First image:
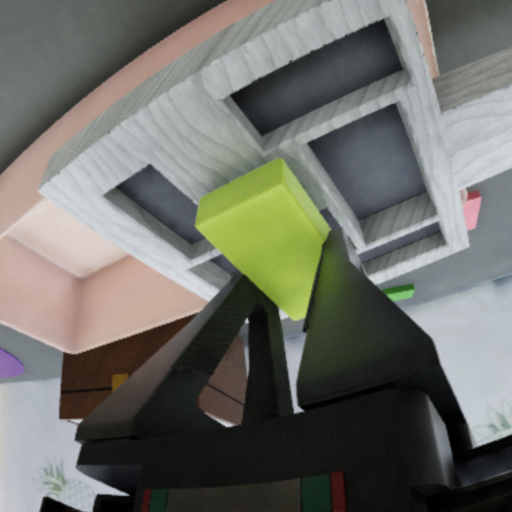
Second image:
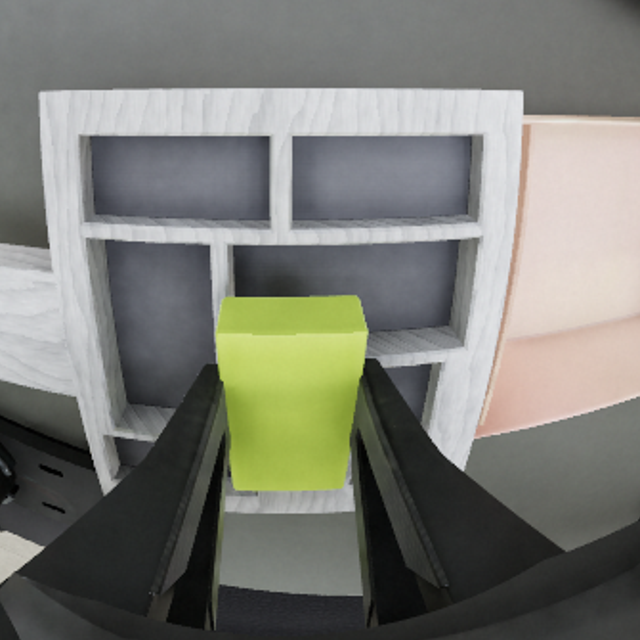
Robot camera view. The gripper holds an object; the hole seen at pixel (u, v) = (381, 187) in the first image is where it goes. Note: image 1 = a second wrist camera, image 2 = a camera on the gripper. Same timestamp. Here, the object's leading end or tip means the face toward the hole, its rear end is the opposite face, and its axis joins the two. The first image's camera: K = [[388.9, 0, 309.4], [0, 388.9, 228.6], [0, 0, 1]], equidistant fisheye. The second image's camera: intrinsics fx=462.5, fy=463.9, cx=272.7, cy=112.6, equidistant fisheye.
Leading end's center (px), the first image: [287, 237]
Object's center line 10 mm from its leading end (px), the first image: [288, 260]
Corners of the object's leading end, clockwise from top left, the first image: [198, 196], [281, 154], [359, 269], [291, 295]
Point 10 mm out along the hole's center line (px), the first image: [390, 210]
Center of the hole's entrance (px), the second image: [154, 351]
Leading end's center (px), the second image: [289, 389]
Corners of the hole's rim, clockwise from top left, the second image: [82, 236], [212, 244], [222, 441], [112, 428]
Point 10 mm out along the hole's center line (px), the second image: [144, 372]
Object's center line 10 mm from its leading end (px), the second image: [290, 419]
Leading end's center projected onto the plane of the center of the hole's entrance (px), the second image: [289, 372]
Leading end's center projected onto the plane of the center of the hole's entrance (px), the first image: [284, 220]
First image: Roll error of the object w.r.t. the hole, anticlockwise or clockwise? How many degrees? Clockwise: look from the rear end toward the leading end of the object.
Anticlockwise, 1°
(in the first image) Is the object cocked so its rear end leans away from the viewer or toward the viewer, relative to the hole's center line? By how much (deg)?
Toward, 9°
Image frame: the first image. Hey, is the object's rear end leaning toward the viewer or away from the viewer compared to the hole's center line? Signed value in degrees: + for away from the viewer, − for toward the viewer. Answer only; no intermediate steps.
-9
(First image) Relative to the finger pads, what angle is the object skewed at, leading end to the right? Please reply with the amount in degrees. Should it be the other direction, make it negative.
0
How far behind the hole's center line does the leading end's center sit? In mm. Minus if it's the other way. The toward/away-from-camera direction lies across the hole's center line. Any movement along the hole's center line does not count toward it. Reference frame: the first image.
3
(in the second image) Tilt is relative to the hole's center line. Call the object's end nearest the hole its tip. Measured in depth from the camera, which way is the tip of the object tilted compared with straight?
Toward the camera
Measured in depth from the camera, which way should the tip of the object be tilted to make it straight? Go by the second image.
Away from the camera
